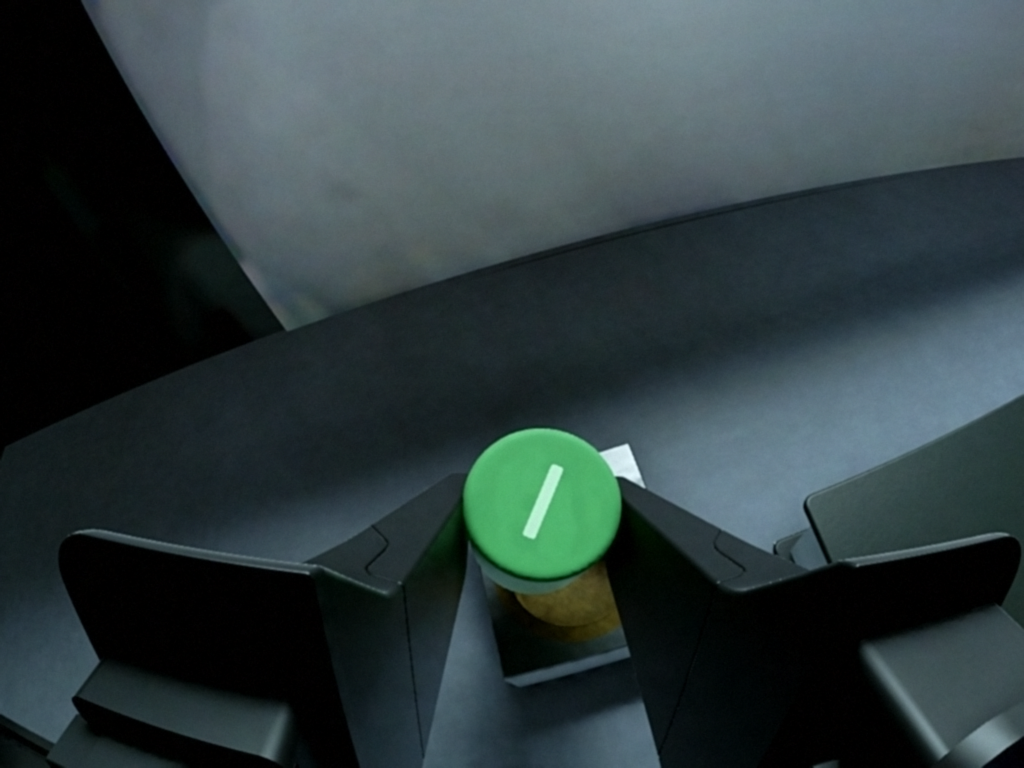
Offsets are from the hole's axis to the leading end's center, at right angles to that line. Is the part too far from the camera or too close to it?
Too far from the camera, by 4.0 mm.

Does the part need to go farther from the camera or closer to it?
Closer to the camera, by 4.0 mm.

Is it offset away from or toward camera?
Away

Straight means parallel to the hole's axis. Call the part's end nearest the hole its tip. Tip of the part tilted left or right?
Left

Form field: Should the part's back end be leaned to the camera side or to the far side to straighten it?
The back end should be leaned 14° to the far side.

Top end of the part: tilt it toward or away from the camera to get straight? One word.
away

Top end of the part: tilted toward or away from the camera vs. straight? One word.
toward

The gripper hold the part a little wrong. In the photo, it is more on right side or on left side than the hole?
Left side

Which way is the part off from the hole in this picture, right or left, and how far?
Left, 6.0 mm
